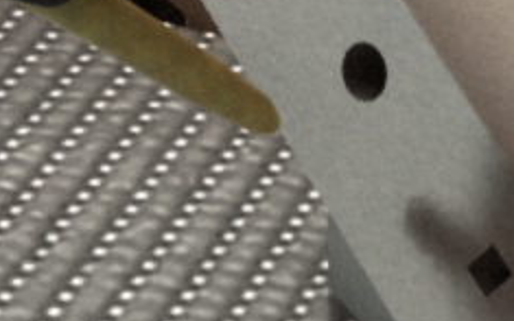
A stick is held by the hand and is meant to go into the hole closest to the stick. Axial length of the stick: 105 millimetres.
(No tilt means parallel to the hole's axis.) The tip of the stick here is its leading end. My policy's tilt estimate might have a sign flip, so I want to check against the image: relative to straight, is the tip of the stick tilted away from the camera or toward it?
The tip is tilted away from the camera.
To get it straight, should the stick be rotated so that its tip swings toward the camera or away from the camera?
Toward the camera
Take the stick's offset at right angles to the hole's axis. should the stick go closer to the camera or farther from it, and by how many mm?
farther from the camera, 5.6 mm
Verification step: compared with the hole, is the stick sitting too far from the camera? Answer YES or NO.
NO
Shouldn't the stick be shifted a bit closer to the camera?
No
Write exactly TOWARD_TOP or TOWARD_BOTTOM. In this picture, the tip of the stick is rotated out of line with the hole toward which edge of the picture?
TOWARD_BOTTOM
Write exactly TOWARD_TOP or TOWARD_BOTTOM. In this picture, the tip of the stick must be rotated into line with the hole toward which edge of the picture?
TOWARD_TOP
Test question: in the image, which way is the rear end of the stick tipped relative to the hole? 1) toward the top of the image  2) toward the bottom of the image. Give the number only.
1
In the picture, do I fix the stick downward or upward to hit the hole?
Fix it upward in the picture.
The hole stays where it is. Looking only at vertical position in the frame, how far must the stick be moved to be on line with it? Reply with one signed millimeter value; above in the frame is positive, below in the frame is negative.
+7.3 mm
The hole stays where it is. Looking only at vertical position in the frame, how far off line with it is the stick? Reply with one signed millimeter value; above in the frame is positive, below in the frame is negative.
-7.3 mm
